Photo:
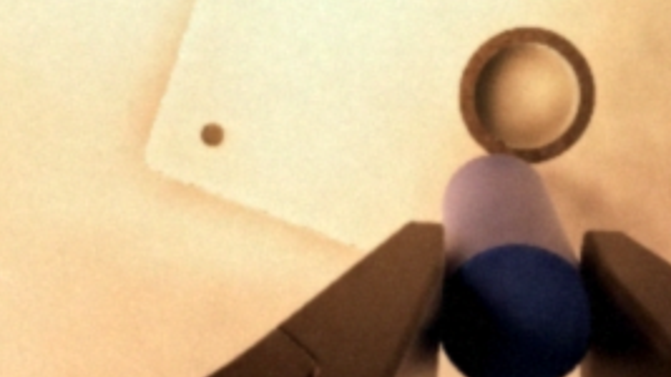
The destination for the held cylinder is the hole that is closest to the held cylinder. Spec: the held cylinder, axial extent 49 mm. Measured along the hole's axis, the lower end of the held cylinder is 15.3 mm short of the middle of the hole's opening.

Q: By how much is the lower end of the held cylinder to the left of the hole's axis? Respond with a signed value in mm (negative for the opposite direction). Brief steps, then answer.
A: Leading end at (495, 205), hole at (526, 96)
Gap along the axis ≈ 15.3 mm
Pushed straight in, it lands at (489, 193)
Its miss has a component of 36.3 px left
Scale that way ≈ 6.16 px/mm
Offset = 36.3 / 6.16 = 5.9 mm
Answer: 5.9
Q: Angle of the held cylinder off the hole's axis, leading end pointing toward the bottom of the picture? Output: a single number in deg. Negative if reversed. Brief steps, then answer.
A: Leading end at (495, 205)
30 mm back along its center line: (507, 265)
If it were straight, that would be at (513, 239)
The difference has a component of 26.6 px toward the bottom of the picture
At about 8.32 px/mm, that's 26.6 / 8.32 = 3.2 mm
Its back end leans asin(3.2 / 30) = 6° that way, so its leading end points toward the top of the picture
Answer: -6
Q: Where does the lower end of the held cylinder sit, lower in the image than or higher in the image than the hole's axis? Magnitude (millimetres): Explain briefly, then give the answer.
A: Leading end at (495, 205), hole at (526, 96)
Gap along the axis ≈ 15.3 mm
Pushed straight in, it lands at (489, 193)
Its miss has a component of 97.4 px toward the bottom of the picture
Scale that way ≈ 6.16 px/mm
Offset = 97.4 / 6.16 = 15.8 mm
Answer: lower, 15.8 mm
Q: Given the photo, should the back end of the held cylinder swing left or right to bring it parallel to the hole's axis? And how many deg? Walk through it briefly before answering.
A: Leading end at (495, 205)
30 mm back along its center line: (507, 265)
If it were straight, that would be at (513, 239)
The difference has a component of 5.6 px left
At about 8.46 px/mm, that's 5.6 / 8.46 = 0.7 mm
Its back end leans asin(0.7 / 30) = 1° that way, so its leading end points right
Answer: right, 1 degree
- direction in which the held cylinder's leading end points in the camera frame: [0.03, -0.24, 0.97]
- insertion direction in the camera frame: [0.01, -0.14, 0.99]
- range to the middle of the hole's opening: 16.1 cm
